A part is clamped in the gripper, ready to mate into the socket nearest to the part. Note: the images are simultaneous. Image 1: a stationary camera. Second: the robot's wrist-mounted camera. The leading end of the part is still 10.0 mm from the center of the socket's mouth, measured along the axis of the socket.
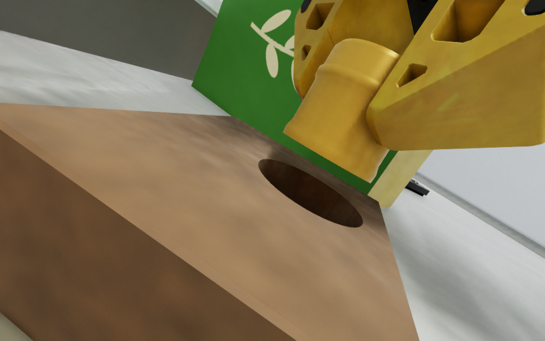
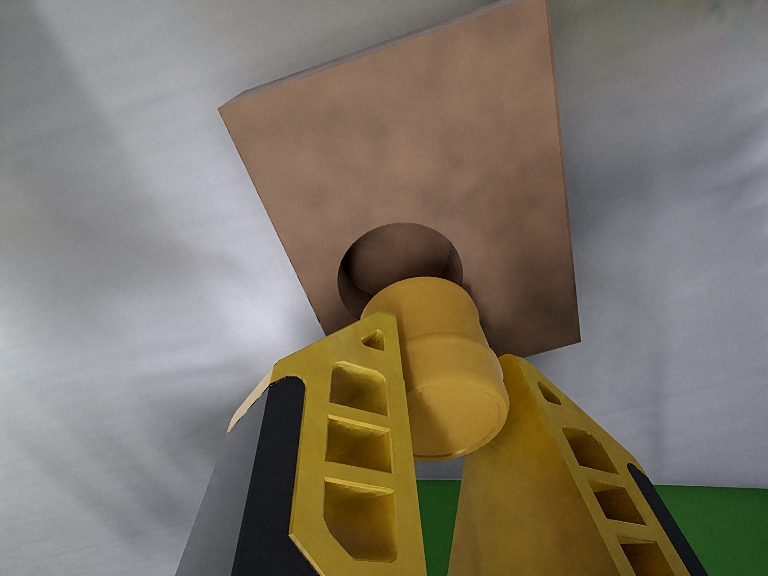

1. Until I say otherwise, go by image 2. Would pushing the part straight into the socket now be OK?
Not yet. Tilt the part's back end 7.1 deg closer to the camera, pivoting on its leading end. Move the part 2 mm left and 9 mm closer to the camera. Then push it straight in.
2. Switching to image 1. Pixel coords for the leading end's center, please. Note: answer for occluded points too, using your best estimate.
(325, 157)
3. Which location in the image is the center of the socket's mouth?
(310, 189)
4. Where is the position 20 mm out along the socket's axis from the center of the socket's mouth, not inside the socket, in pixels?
(344, 134)
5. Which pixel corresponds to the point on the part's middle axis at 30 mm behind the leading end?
(374, 76)
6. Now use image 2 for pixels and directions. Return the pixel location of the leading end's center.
(418, 324)
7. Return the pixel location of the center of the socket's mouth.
(400, 281)
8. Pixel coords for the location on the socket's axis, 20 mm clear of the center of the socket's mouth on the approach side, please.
(408, 320)
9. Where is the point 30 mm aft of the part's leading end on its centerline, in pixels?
(439, 410)
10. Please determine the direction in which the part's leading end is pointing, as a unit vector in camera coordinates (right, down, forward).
[-0.11, -0.61, 0.79]
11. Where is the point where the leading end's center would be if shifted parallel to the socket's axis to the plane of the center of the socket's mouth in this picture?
(413, 305)
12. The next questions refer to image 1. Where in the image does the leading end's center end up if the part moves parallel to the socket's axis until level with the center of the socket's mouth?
(310, 181)
